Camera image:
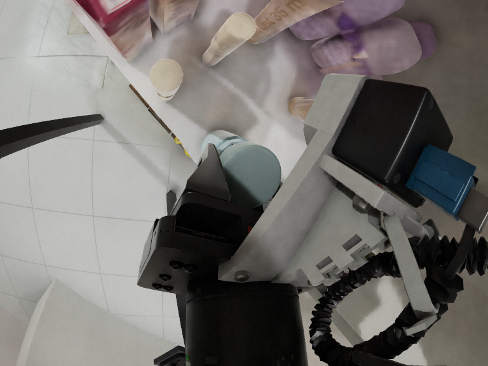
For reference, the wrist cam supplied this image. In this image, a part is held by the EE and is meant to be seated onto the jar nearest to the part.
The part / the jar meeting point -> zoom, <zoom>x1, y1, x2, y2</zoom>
<zoom>160, 110, 280, 230</zoom>
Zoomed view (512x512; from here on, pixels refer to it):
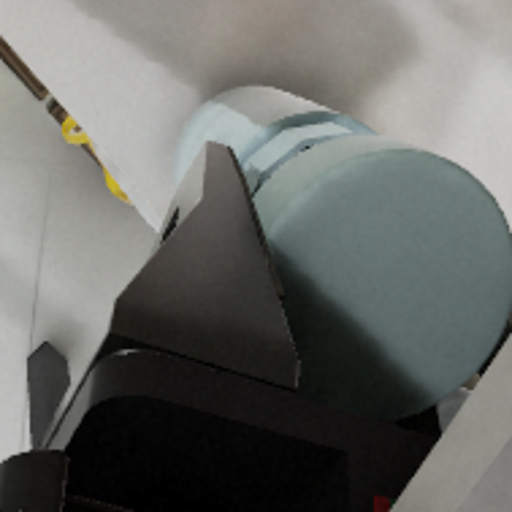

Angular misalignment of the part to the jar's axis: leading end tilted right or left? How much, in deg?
Right, 0.3 deg
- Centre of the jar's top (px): [337, 229]
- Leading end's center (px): [356, 263]
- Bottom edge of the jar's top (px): [337, 321]
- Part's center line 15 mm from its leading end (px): [390, 292]
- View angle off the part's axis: 25.5 deg
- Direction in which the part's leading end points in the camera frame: [-0.33, -0.32, 0.89]
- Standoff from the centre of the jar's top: 23.2 mm
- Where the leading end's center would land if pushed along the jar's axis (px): [313, 228]
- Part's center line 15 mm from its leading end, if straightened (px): [391, 291]
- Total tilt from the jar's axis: 0.4 deg
